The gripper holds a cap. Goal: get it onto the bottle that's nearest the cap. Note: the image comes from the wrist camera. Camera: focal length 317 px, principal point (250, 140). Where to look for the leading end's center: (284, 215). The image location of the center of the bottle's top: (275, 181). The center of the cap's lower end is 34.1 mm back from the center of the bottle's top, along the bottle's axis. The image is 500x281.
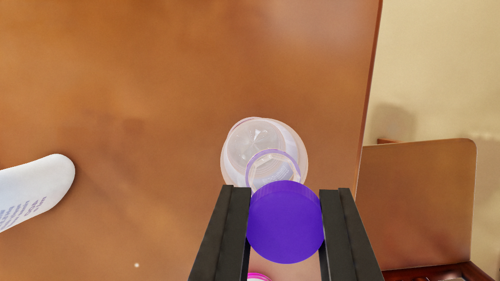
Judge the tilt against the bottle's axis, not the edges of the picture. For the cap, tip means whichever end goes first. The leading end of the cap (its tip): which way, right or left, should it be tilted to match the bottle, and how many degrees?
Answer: Left, 8°
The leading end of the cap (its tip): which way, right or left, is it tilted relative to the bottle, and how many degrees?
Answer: Right, 8°
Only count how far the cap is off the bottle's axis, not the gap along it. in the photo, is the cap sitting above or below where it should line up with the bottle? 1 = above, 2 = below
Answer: 2
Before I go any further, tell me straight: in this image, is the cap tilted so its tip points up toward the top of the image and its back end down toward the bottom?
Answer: Yes
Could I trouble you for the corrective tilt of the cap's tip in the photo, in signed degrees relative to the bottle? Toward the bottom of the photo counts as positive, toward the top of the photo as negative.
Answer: +9°
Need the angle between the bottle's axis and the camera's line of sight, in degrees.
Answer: 14
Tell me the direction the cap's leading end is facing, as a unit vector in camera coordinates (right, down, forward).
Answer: [0.10, -0.24, 0.96]
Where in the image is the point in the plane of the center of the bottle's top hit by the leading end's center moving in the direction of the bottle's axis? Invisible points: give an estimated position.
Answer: (274, 195)
